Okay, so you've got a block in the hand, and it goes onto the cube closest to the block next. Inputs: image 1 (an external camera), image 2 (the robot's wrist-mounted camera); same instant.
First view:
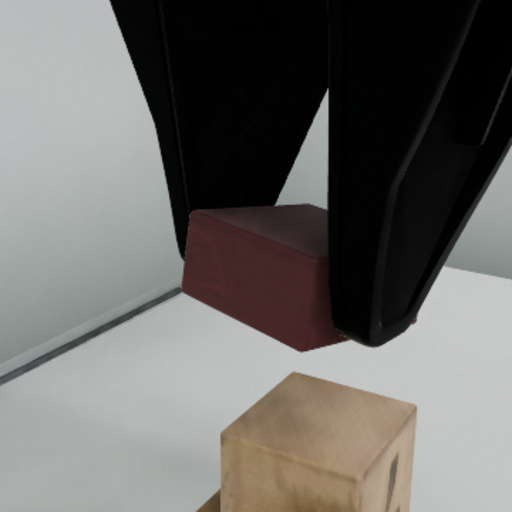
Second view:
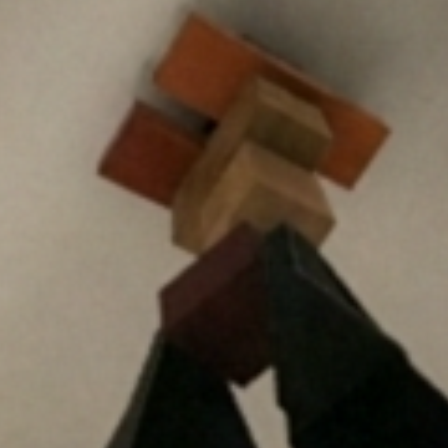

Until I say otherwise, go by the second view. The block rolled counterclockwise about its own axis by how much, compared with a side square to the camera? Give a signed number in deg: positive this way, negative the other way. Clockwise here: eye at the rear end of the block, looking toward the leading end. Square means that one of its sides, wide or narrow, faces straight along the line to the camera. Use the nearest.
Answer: +32
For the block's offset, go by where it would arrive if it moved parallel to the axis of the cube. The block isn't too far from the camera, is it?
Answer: No, it isn't.
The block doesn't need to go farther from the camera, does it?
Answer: Yes, it does.
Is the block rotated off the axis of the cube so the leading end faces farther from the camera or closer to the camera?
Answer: Closer
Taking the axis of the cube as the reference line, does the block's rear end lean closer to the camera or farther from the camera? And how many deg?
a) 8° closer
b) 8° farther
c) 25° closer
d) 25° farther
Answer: b
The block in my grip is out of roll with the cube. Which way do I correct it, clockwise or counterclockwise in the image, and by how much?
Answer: Counterclockwise, by 16°.
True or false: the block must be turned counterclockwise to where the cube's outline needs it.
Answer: True
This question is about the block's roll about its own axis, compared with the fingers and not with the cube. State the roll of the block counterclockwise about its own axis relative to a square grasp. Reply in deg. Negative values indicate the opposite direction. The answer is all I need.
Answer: -2
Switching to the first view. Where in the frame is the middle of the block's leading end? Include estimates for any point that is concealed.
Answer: (298, 309)
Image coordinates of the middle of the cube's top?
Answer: (322, 416)
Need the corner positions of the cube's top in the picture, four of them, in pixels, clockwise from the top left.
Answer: (217, 431), (292, 368), (419, 402), (360, 476)
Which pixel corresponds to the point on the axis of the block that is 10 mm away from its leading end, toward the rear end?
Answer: (307, 253)
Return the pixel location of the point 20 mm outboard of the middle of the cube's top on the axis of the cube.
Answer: (325, 321)
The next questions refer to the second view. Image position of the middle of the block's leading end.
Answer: (238, 284)
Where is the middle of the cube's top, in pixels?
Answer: (271, 241)
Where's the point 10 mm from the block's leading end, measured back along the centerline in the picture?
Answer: (245, 313)
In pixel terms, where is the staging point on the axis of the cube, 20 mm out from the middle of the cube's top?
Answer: (281, 282)
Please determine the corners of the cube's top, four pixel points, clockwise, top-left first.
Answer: (255, 179), (339, 222), (286, 300), (202, 260)
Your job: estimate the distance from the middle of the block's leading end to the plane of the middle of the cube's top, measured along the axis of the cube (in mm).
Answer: 27.7 mm
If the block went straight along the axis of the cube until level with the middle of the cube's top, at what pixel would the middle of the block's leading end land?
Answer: (230, 226)
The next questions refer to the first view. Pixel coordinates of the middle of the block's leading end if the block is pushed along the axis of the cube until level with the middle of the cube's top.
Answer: (296, 451)
